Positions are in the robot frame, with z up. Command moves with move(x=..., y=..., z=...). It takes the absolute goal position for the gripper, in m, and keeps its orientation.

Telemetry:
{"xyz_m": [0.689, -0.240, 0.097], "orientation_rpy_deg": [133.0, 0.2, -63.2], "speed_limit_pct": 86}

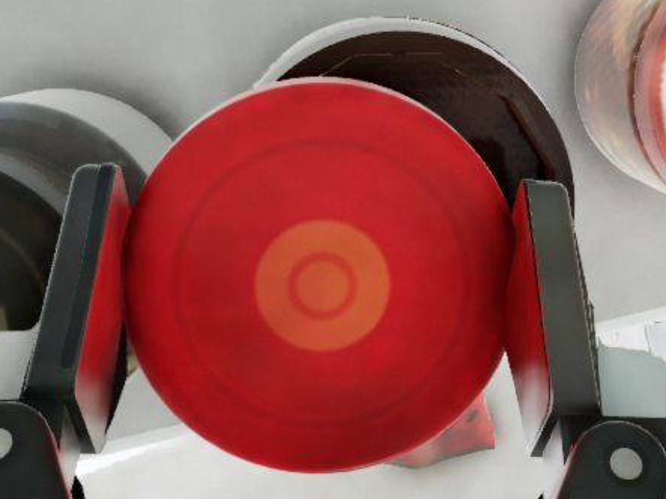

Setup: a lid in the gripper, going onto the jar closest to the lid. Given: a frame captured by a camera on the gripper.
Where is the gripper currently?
[0.689, -0.240, 0.097]
